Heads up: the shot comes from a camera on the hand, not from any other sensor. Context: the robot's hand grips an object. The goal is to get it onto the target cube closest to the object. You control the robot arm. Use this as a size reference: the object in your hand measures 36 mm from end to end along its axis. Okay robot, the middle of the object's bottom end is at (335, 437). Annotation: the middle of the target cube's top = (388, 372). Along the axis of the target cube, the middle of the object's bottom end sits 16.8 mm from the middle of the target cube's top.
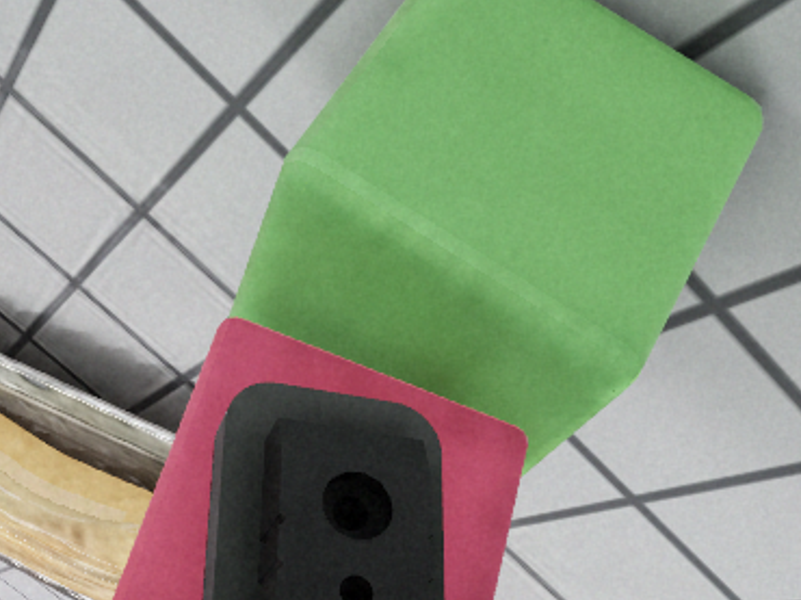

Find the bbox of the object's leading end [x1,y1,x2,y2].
[175, 305, 536, 539]
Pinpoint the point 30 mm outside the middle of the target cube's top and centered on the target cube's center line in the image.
(278, 546)
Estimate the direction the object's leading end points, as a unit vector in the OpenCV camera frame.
[0.30, -0.86, 0.41]
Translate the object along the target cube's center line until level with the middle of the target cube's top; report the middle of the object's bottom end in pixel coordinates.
(396, 340)
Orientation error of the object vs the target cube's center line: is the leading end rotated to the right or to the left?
left
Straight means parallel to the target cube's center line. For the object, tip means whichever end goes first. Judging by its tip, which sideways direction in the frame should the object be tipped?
Right
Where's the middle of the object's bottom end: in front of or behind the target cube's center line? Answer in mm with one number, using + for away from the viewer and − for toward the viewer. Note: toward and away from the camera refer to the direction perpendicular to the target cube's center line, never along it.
-7
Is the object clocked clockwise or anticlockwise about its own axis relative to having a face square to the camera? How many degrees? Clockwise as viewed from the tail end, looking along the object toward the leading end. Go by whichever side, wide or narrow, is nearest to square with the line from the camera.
9° clockwise
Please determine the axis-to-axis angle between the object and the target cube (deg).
13
